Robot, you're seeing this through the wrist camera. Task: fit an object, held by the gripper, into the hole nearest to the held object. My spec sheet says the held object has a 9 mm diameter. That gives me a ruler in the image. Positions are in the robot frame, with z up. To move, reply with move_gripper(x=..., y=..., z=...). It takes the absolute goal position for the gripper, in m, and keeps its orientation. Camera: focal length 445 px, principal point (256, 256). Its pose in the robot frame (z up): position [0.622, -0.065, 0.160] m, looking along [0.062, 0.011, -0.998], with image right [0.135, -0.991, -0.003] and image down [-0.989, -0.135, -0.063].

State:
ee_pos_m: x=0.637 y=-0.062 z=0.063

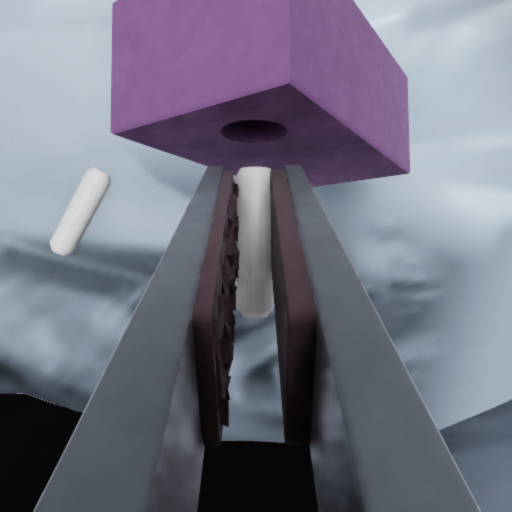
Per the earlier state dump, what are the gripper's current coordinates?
x=0.637 y=-0.062 z=0.063
